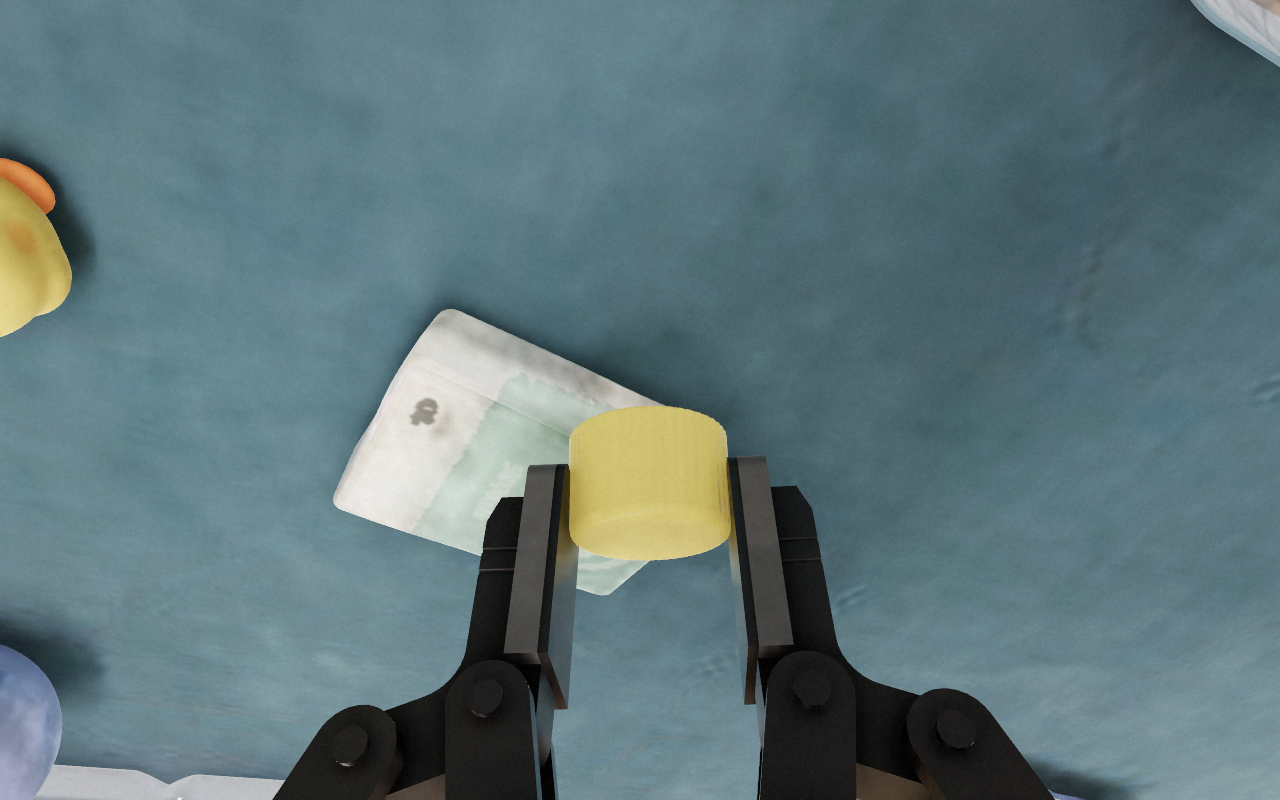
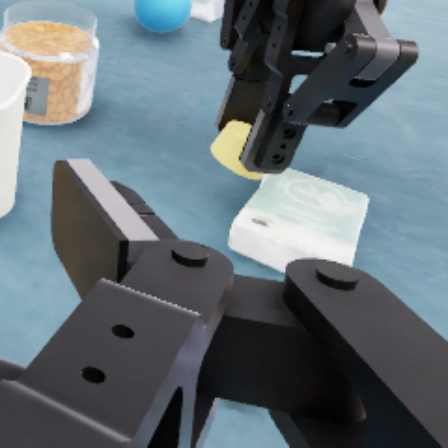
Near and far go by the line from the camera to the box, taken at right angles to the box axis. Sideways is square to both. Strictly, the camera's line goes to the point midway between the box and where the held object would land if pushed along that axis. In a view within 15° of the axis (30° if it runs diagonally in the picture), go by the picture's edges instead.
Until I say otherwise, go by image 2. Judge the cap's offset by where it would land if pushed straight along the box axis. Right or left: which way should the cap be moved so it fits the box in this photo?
right
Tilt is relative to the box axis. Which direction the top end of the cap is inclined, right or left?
It is inclined to the right.
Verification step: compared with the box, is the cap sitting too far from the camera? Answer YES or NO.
YES
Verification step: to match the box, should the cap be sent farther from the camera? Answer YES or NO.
NO
